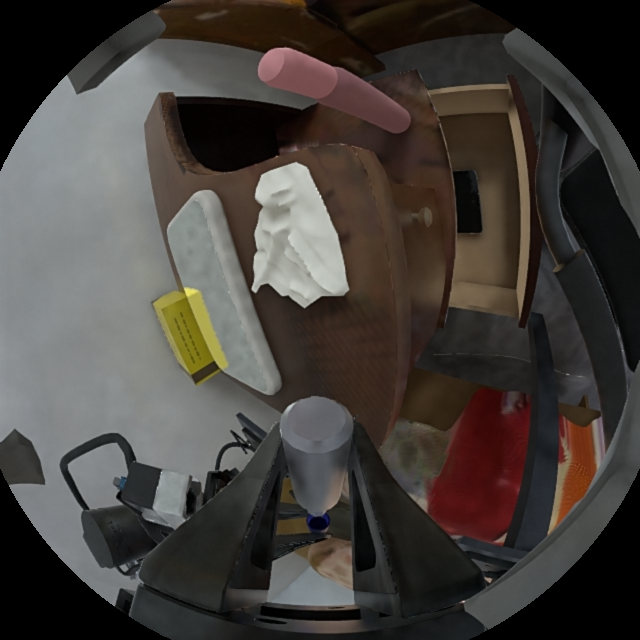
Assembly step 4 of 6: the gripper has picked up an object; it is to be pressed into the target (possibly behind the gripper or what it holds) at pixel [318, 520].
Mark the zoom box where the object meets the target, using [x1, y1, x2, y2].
[250, 470, 350, 570]
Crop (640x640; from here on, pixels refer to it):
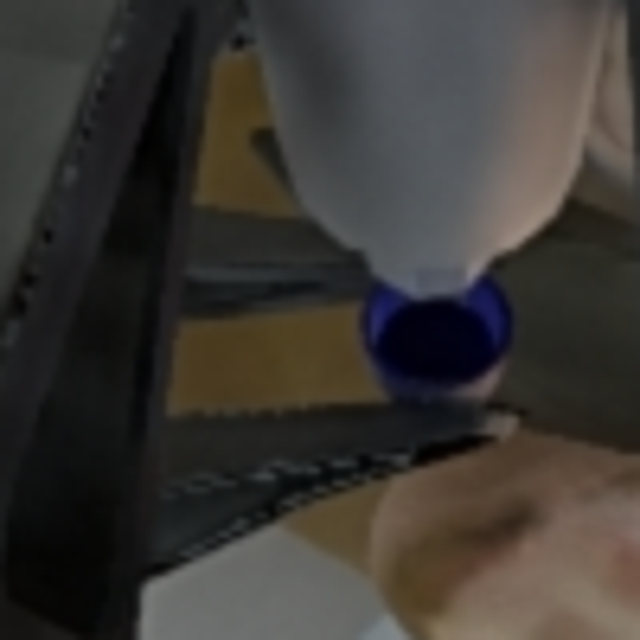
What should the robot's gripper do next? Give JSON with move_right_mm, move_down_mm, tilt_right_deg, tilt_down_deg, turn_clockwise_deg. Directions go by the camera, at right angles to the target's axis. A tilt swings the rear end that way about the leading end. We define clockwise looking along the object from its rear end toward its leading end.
{"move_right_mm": 1.0, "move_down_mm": 4.4, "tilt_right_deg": 0, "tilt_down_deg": 3, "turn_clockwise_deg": 0}
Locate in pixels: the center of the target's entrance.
(436, 324)
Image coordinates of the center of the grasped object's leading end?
(428, 241)
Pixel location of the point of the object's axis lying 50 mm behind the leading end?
(425, 61)
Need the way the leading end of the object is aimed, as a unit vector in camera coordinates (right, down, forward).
[0.00, 0.88, 0.47]
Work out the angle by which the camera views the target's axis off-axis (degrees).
11°
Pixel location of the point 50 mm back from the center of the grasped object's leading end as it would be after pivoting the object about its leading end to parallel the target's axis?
(430, 92)
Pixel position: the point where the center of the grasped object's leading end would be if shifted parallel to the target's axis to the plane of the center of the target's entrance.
(428, 291)
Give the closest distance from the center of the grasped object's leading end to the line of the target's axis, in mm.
5 mm
